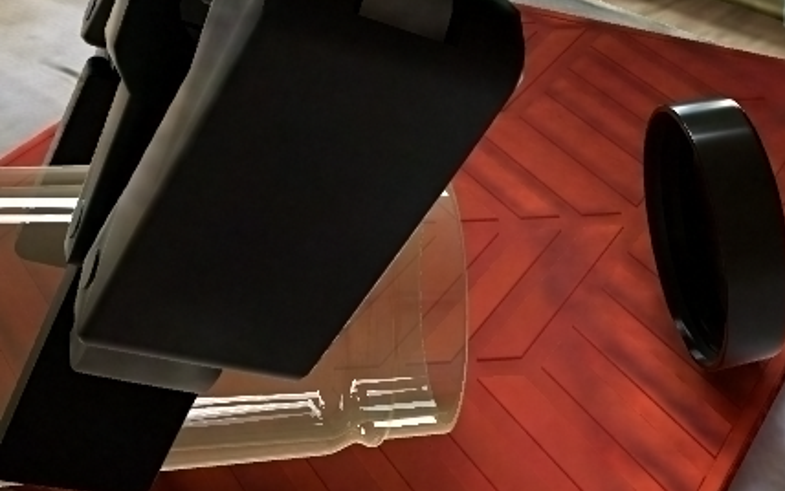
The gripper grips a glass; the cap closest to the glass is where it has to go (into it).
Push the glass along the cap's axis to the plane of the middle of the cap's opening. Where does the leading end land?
[692, 248]
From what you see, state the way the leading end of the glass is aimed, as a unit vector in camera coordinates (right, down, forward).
[0.93, 0.00, 0.37]
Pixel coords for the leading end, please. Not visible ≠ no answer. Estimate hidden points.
[441, 298]
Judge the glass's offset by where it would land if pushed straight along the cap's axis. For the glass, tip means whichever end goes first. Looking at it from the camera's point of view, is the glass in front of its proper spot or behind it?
front
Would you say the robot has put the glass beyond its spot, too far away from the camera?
No
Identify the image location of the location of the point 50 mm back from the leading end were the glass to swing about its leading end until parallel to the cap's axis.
[127, 360]
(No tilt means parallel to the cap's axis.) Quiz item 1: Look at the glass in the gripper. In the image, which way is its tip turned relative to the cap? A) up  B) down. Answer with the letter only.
B
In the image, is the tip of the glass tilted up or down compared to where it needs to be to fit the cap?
down
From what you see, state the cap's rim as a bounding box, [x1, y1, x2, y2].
[644, 111, 725, 364]
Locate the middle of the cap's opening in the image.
[682, 237]
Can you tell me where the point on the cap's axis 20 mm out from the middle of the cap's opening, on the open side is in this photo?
[576, 258]
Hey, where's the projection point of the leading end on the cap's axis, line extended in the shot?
[435, 285]
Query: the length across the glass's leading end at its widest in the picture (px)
266 px
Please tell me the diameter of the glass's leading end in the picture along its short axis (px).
50 px
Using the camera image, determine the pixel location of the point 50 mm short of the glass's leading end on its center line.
[122, 316]
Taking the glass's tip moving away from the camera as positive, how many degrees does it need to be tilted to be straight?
-6°
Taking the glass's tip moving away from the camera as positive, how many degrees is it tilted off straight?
6°
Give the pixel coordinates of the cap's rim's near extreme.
[717, 230]
